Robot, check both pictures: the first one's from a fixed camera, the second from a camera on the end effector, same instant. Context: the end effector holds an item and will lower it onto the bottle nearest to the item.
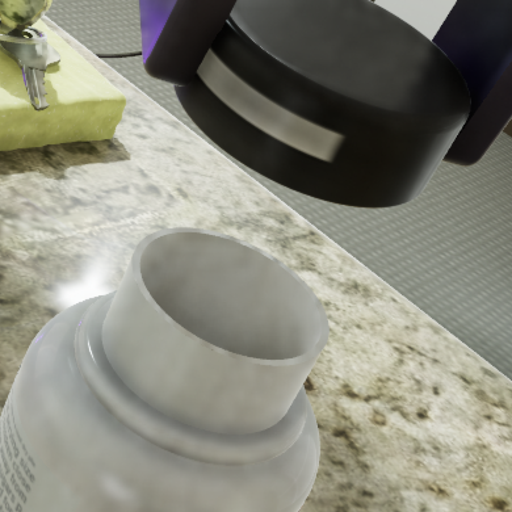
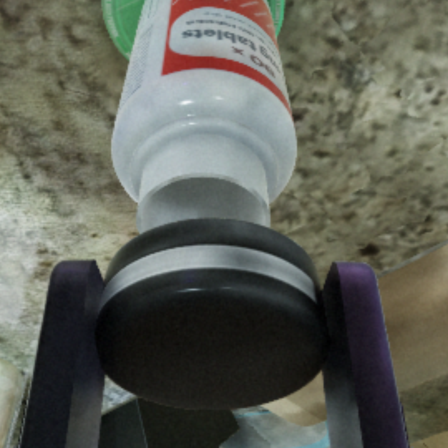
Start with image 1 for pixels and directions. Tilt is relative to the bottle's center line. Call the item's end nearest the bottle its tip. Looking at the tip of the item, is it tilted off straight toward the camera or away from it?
Away
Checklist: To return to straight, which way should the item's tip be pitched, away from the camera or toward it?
The tip should be pitched 3° toward the camera.
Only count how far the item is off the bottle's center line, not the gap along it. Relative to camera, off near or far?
Far
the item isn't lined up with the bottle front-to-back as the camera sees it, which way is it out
back, away from the camera
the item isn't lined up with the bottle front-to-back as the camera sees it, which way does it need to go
forward, toward the camera
